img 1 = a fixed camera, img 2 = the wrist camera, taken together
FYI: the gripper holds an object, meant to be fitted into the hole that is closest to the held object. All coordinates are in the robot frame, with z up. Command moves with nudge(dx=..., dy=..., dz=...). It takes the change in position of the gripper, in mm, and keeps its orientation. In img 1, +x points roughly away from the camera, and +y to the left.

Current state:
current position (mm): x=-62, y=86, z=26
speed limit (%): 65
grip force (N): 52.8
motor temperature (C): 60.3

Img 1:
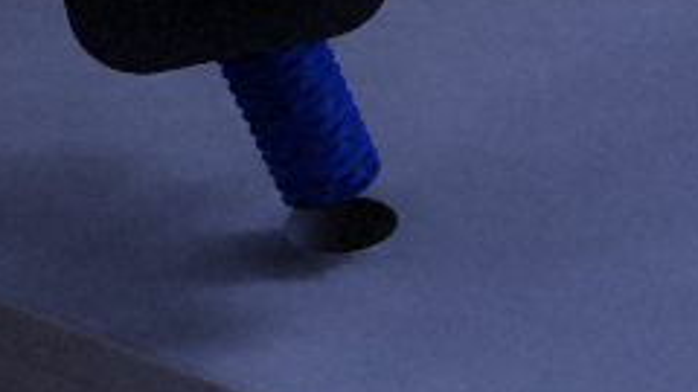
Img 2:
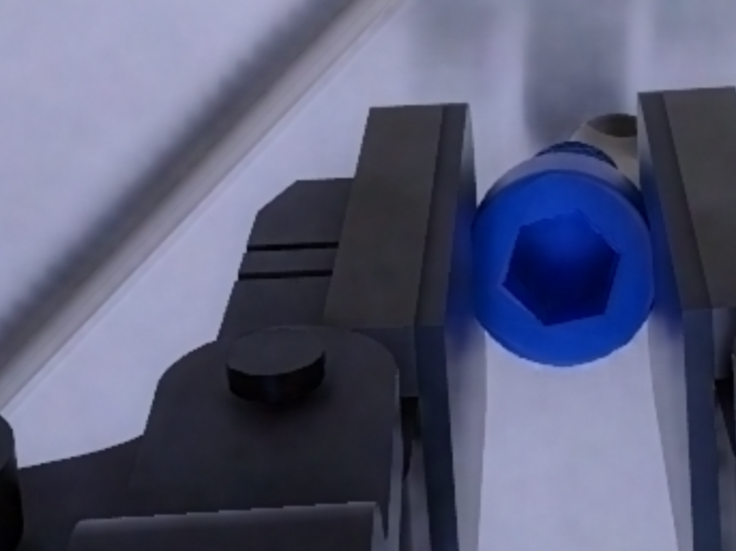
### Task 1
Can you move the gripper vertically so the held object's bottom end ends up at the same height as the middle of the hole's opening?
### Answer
nudge(dx=0, dy=0, dz=-6)
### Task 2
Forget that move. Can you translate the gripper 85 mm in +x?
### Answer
nudge(dx=85, dy=0, dz=0)
